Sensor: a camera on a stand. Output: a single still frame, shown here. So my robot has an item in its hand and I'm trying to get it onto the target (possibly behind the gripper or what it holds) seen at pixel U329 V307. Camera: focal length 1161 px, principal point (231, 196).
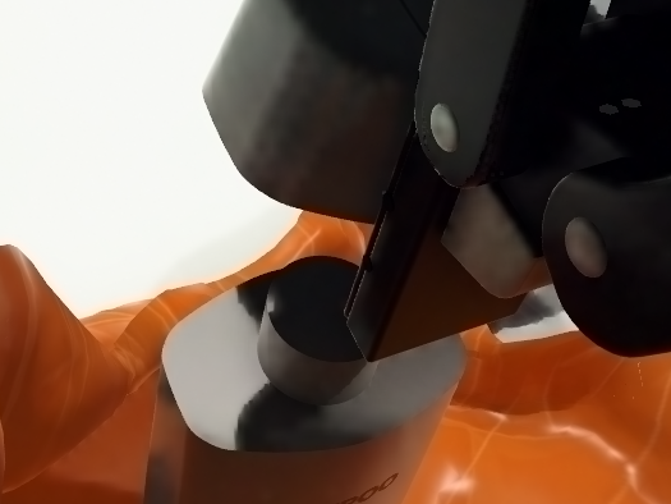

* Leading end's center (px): (382, 128)
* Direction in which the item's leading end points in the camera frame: [-0.35, 0.64, 0.68]
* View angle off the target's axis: 36°
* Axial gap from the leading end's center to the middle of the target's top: 34.0 mm
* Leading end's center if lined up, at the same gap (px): (378, 142)
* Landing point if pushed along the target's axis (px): (333, 293)
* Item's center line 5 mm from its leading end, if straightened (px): (390, 98)

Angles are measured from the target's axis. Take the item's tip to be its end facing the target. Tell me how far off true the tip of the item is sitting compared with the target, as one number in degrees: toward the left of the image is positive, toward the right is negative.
13°

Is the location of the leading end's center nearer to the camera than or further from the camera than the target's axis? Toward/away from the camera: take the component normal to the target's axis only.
Further

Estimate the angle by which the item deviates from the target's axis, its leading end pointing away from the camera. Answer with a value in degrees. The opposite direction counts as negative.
-7

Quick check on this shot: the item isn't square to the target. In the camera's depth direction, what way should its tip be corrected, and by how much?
Away from the camera, 7°
